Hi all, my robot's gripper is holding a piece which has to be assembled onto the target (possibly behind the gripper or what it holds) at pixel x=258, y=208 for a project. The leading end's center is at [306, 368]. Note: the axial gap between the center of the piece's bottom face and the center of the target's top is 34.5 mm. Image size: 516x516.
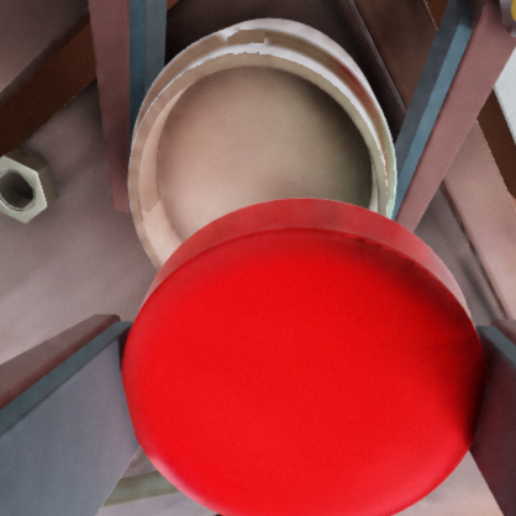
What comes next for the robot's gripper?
Swing the piece's back end 4 deg toward the viewer, pivoting on its leading end. Move the piece 12.3 mm to the left and 15.0 mm toward the viewer. Then push it straight on.
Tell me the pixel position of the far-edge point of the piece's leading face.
[285, 487]
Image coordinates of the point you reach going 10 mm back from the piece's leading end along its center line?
[304, 402]
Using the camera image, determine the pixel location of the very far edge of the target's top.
[246, 327]
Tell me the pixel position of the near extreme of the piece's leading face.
[336, 199]
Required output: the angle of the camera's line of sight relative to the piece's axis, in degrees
32 deg
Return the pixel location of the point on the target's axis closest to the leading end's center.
[241, 270]
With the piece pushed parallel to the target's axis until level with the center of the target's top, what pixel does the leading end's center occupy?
[308, 290]
